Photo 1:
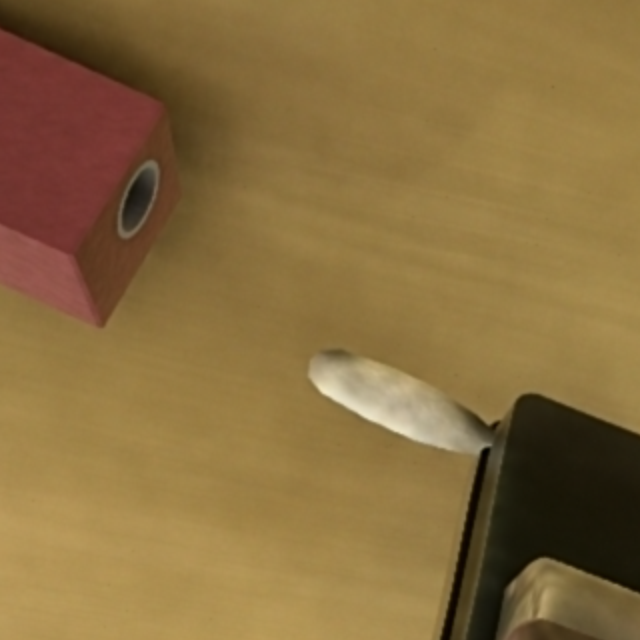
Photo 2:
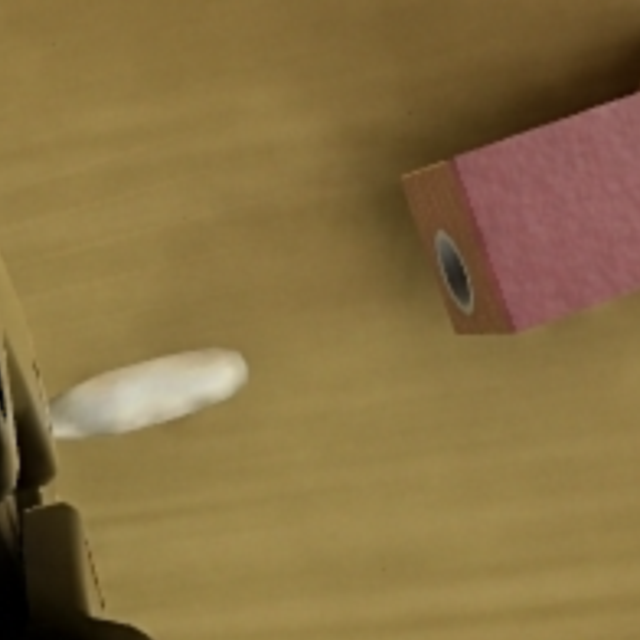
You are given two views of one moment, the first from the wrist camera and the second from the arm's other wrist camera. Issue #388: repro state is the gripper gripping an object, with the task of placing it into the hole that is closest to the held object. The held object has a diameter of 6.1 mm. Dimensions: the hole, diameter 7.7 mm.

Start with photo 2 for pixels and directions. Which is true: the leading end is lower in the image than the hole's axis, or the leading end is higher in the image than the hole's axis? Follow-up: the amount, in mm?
lower, 1.9 mm
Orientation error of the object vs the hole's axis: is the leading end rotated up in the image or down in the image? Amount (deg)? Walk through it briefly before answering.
Leading end at (247, 365)
10 mm back along its center line: (150, 392)
If it were straight, that would be at (152, 398)
The difference has a component of 6.6 px up in the image
At about 10.15 px/mm, that's 6.6 / 10.15 = 0.7 mm
Its rear end leans asin(0.7 / 10) = 4° that way, so its leading end points down in the image
Final answer: down, 4°
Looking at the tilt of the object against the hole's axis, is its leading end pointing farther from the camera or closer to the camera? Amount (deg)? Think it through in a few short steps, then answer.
If it were straight, the object would be seen about 82° from end-on
It's seen about 82° from end-on
Its rear end leans 82 - 82 = 0°
Final answer: 0°
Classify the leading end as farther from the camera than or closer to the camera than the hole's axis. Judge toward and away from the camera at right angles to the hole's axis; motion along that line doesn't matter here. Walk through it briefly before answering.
Photo 2: leading end at (247, 365), hole at (454, 272)
Photo 1: leading end at (310, 360), hole at (138, 199)
Let g be the gap along the axis, d the offset away from photo 2's camera, and s the offset downward in photo 2
s ≈ 1.9 mm
In photo 2 it looks 22.2 mm out along the axis: 0.97 g + 0.26 d = 22.2
In photo 1 it looks 8.2 mm across the axis (down is positive): -0.93 d - 0.37 s = 8.2
Solving: g = 25.5 mm, d = -9.6 mm
Final answer: closer
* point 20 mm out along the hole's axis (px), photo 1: (301, 273)
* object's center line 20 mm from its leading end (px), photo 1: (476, 437)
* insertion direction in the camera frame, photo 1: [-0.91, -0.41, -0.02]
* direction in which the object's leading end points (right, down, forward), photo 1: [-0.91, -0.41, -0.09]
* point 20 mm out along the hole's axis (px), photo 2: (277, 334)
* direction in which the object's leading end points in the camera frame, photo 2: [0.96, -0.27, 0.05]
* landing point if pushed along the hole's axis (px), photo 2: (484, 280)
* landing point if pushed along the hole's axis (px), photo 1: (94, 263)
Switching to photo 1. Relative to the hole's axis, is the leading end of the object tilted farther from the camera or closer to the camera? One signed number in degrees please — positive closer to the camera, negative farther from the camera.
4
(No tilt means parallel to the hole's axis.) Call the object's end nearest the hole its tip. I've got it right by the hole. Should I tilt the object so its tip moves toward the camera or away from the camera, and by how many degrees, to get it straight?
Tip away from the camera, 4°
